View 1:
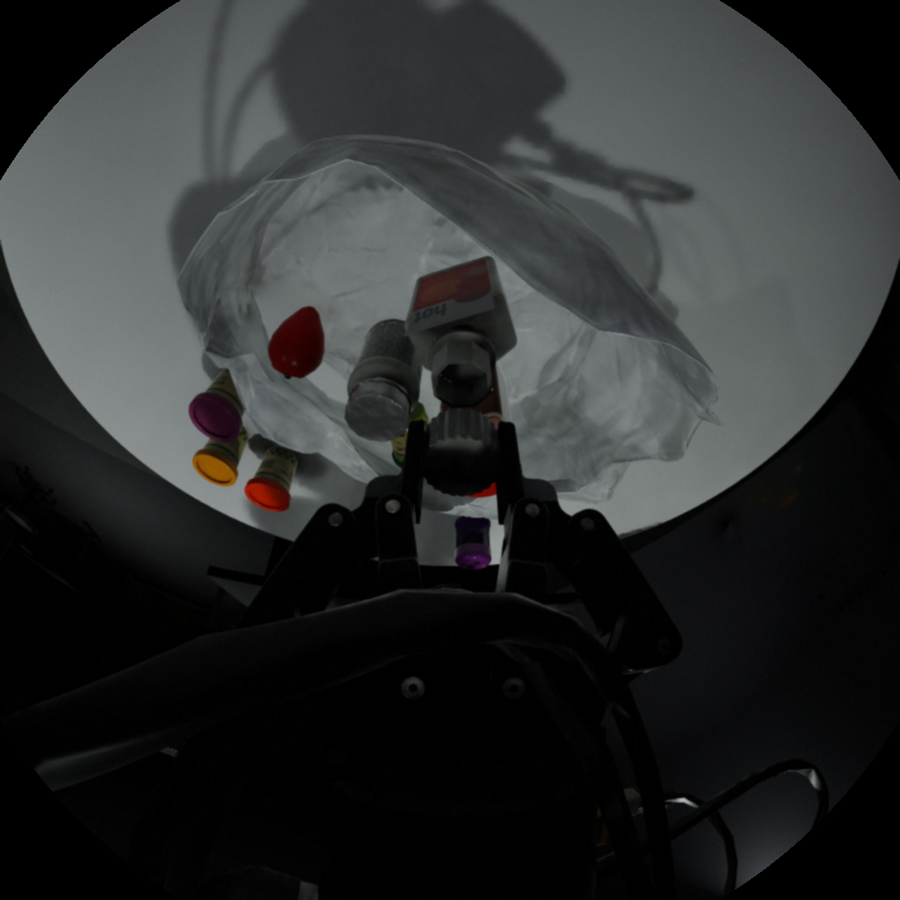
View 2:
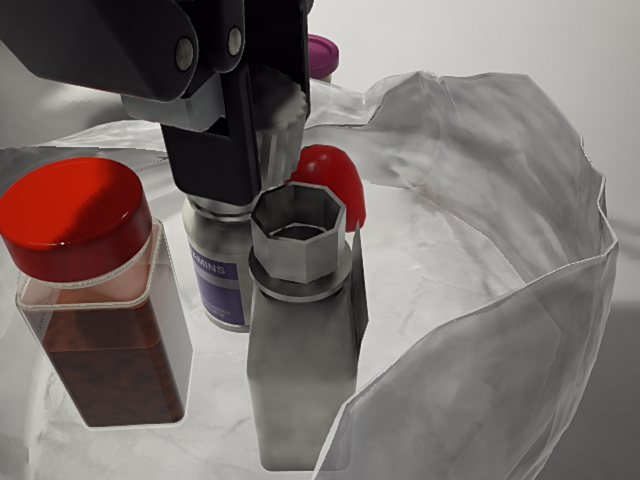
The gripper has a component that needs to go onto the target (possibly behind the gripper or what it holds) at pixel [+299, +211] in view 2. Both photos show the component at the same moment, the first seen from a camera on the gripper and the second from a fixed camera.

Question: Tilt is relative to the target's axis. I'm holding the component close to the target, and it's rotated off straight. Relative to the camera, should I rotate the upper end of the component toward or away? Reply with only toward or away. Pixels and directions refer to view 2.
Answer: away
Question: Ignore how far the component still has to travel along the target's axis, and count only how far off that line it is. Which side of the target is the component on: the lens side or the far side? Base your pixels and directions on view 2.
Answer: the far side
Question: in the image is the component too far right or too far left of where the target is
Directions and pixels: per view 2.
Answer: too far left
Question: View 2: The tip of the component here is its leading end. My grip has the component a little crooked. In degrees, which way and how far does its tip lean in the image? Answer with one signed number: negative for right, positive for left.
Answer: 9°
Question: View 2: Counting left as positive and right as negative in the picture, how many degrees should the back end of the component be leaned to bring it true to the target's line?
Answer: 9°
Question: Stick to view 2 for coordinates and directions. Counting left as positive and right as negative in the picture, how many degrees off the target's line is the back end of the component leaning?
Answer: -9°
